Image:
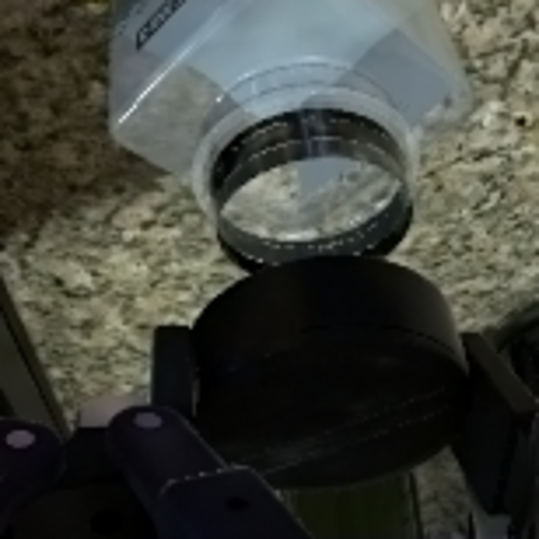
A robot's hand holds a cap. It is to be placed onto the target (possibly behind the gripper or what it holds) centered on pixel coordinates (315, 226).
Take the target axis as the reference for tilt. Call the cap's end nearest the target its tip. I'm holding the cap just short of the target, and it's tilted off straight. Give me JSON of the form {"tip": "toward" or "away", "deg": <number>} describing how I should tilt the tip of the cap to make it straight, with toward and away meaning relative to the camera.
{"tip": "toward", "deg": 6.8}
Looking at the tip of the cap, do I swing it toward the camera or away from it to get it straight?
Toward
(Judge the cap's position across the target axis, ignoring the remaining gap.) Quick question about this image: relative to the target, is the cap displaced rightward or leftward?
It's displaced leftward.
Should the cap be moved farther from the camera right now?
Yes
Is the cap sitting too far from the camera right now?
No
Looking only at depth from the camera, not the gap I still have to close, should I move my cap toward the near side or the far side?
Toward the far side.
